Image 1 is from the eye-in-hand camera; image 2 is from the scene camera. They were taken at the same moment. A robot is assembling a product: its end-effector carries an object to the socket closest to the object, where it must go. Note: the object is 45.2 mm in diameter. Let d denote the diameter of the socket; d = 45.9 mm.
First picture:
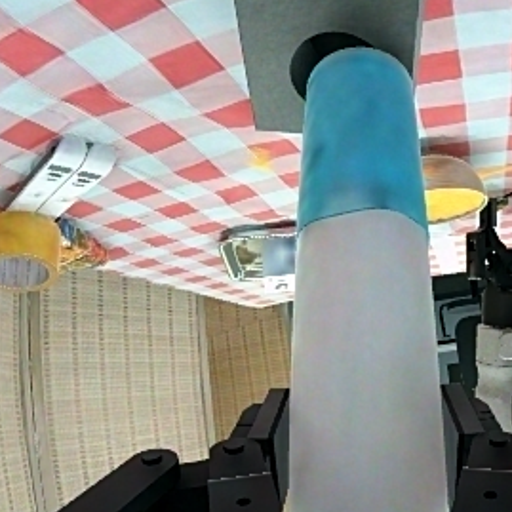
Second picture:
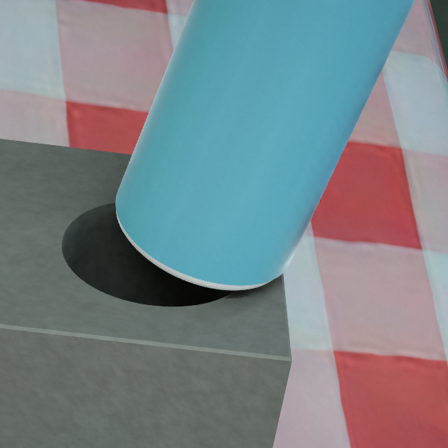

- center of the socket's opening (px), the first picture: x=339, y=75
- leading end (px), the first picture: x=359, y=84
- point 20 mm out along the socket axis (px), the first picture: x=329, y=101
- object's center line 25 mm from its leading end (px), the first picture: x=360, y=123
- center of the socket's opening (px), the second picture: x=154, y=252
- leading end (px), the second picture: x=198, y=235
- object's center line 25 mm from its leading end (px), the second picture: x=233, y=155
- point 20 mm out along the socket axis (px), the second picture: x=165, y=183
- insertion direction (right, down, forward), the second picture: [-0.13, 0.82, 0.56]
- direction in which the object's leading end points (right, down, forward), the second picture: [-0.30, 0.75, 0.59]
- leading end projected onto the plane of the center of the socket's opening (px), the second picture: x=194, y=256
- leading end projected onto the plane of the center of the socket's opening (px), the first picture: x=361, y=77

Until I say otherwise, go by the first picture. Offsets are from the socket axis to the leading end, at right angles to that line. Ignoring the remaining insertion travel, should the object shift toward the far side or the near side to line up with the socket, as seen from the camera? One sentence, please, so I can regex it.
It should shift toward the far side.

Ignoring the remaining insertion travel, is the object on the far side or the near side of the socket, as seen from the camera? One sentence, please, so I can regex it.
It is on the near side.

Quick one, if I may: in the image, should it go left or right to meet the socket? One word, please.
left

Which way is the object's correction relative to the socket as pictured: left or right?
Left

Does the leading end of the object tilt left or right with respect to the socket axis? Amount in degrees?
11.1 degrees left

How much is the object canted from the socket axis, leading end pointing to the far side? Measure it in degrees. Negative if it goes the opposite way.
-1.0

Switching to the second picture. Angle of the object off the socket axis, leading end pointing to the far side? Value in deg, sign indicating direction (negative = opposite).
2.8

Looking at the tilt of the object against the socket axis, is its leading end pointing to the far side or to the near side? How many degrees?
2.8 degrees to the far side

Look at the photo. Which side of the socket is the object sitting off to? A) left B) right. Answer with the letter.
B

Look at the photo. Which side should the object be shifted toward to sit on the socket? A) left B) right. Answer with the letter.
A
